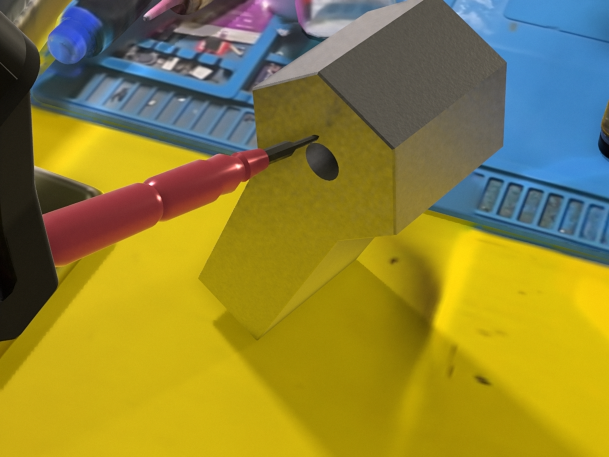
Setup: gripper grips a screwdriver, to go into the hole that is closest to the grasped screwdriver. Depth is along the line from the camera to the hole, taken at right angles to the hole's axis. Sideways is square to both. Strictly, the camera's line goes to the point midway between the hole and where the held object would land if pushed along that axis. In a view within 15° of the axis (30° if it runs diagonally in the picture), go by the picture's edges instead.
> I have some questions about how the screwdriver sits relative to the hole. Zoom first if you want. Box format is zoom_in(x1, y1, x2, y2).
zoom_in(180, 50, 380, 250)
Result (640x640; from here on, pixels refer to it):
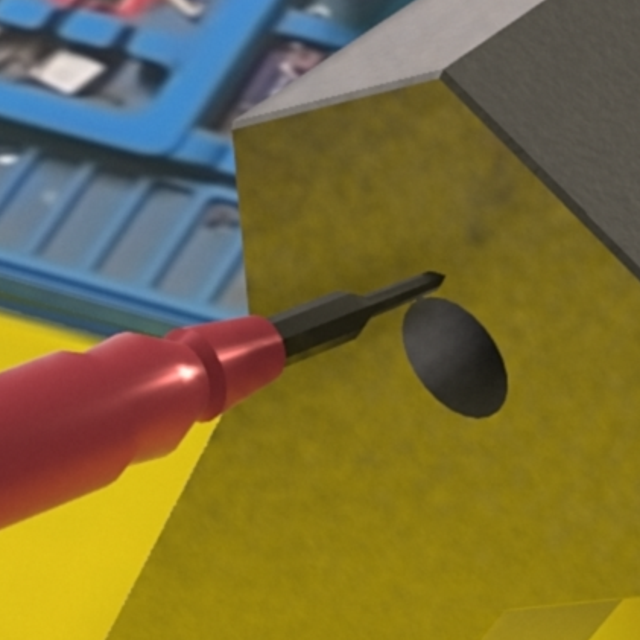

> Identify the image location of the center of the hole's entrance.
(454,357)

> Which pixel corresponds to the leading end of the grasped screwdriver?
(446,275)

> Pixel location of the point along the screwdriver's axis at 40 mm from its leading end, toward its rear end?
(57,428)

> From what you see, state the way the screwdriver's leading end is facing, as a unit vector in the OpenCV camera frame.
[0.68, -0.31, 0.67]

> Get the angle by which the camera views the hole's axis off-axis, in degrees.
53 degrees

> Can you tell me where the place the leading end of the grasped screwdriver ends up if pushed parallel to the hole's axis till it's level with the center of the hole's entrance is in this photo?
(459,266)

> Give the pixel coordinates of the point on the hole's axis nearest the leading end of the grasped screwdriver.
(441,367)

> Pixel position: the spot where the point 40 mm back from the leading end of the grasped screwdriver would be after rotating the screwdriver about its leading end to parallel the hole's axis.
(79,541)

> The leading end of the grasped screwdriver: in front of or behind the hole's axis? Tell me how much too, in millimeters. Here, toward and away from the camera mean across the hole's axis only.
In front, 7.2 mm

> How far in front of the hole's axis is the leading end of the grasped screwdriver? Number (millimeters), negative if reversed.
7.2

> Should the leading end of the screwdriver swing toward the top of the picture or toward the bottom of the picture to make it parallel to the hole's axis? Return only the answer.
Up

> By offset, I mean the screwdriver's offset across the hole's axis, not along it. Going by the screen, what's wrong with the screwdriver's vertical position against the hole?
It's high

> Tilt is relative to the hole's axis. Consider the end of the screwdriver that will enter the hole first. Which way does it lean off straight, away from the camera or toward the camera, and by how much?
Away from the camera, 7°

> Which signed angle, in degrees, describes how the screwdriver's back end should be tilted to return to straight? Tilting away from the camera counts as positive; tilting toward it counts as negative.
+7°
